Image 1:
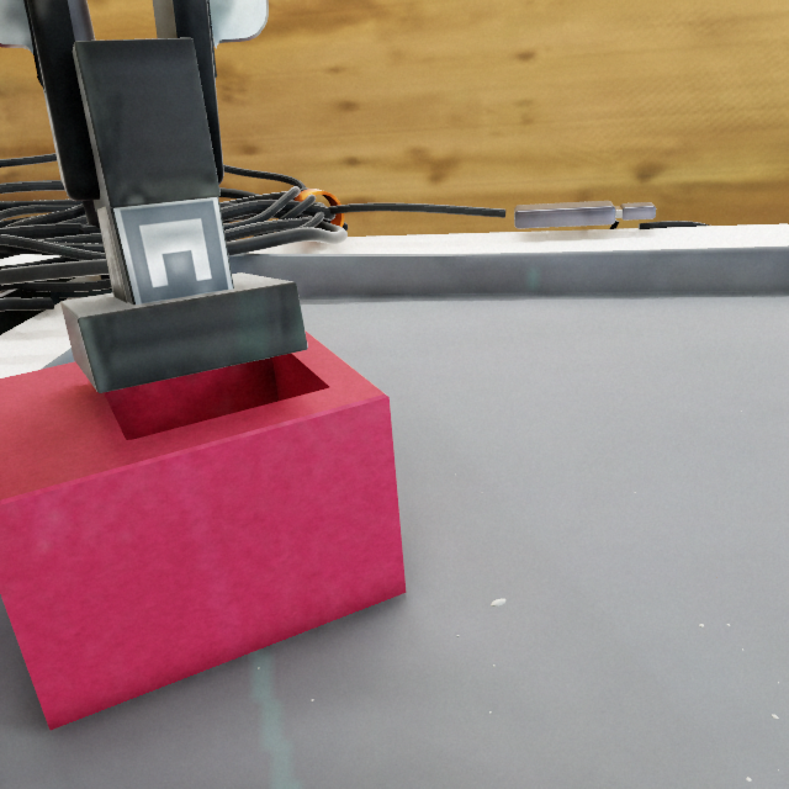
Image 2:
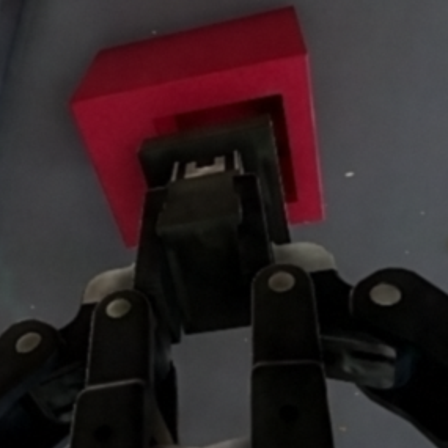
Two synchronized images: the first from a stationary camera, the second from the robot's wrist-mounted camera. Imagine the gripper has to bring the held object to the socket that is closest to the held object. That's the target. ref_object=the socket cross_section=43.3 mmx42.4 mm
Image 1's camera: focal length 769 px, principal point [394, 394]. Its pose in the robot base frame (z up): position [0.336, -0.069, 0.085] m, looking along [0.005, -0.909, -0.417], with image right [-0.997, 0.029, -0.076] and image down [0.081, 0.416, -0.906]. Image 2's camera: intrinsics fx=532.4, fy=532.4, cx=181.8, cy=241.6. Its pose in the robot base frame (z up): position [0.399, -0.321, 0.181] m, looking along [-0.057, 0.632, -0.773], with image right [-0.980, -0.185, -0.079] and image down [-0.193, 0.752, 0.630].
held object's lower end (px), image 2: [218, 183]

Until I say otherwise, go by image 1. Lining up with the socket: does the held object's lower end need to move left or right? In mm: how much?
right, 3.5 mm

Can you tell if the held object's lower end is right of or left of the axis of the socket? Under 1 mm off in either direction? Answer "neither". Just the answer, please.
left
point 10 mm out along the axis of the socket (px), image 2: [227, 177]
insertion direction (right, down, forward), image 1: [0.08, 0.91, 0.42]

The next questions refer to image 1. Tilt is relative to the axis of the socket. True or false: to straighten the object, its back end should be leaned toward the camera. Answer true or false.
true

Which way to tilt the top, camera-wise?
Toward the camera.
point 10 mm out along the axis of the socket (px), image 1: [197, 337]

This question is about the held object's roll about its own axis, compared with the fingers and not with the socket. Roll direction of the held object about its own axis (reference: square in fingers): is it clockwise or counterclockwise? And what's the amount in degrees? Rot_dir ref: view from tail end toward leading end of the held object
counterclockwise, 1 deg
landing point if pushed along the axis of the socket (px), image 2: [218, 171]
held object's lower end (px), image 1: [184, 357]
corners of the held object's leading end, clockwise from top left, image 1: [75, 362], [253, 328], [309, 351], [90, 396]
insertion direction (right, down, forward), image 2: [0.08, -0.63, 0.77]
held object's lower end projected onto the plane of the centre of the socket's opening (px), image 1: [191, 388]
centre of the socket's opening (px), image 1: [205, 379]
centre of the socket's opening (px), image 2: [228, 162]
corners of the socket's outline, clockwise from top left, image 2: [152, 118], [282, 93], [297, 201], [183, 219]
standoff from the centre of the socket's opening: 7.4 mm
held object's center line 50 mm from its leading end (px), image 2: [213, 258]

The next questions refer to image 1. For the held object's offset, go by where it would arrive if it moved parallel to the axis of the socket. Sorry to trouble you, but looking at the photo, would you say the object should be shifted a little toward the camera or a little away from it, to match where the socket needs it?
away
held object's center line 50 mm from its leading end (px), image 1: [137, 111]

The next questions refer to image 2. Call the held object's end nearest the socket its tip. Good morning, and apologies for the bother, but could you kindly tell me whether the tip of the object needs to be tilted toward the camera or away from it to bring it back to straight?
Toward

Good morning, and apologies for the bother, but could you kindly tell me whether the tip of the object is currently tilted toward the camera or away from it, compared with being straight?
Away
